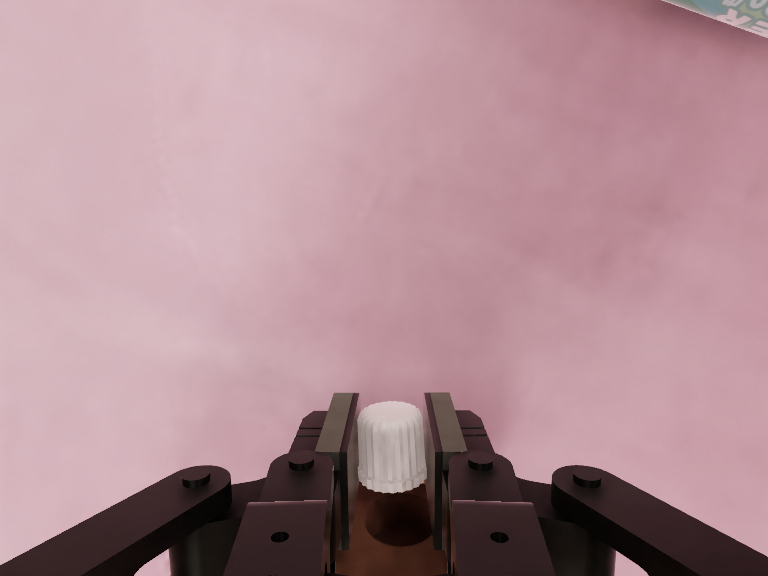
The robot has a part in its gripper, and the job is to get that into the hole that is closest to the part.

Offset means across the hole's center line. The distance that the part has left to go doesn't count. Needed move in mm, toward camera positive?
5 mm

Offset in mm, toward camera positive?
-5 mm

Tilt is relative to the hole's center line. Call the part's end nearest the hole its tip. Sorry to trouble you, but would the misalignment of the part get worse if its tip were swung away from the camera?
No

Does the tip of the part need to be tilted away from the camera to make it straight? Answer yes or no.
yes
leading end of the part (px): (392, 475)
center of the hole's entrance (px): (401, 518)
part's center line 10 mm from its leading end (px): (390, 437)
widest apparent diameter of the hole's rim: 74 px
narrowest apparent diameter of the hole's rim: 53 px
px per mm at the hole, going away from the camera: 2.9
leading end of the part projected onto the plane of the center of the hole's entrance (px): (394, 504)
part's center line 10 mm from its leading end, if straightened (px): (391, 441)
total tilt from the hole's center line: 9.7°
